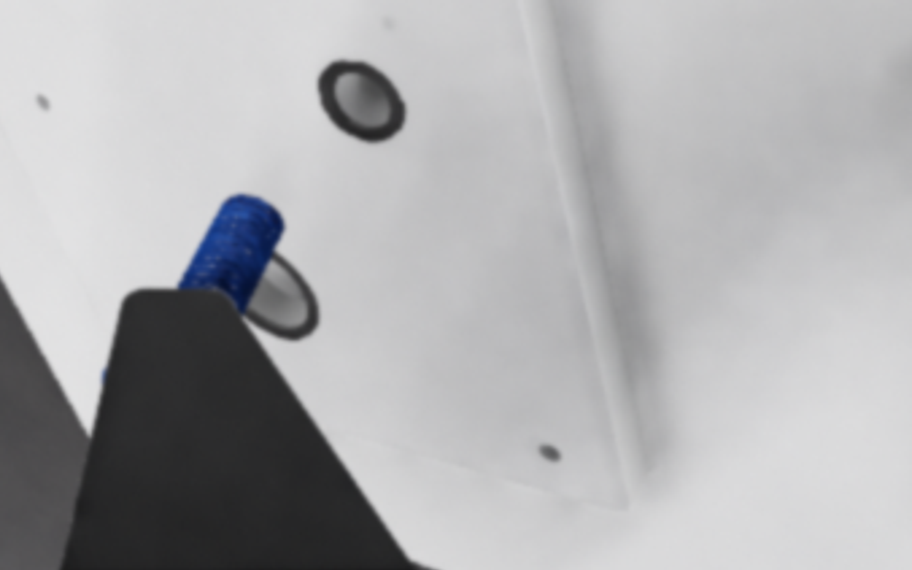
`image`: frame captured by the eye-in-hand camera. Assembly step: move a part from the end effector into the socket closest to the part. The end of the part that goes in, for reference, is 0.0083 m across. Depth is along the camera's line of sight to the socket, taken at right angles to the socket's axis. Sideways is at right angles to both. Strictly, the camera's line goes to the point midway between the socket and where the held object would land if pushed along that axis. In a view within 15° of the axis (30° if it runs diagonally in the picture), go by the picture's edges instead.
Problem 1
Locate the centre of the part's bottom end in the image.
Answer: (253, 216)
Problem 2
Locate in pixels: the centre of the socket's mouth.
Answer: (360, 102)
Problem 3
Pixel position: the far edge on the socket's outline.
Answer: (343, 119)
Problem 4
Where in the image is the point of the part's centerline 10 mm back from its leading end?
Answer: (221, 275)
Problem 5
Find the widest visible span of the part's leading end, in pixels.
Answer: 67
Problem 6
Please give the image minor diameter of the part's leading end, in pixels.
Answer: 41
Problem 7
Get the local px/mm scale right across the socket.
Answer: 7.5
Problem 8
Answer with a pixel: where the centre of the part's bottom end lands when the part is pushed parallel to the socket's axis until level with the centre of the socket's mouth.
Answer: (352, 114)
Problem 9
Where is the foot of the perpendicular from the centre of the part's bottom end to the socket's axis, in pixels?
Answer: (259, 204)
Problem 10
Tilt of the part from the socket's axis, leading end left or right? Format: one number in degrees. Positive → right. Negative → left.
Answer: -12
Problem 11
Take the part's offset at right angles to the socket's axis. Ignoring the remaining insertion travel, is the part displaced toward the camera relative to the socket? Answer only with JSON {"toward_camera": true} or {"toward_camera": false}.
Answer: {"toward_camera": false}
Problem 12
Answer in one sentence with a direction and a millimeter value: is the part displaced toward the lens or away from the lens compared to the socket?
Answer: It is displaced 2.6 mm away from the lens.
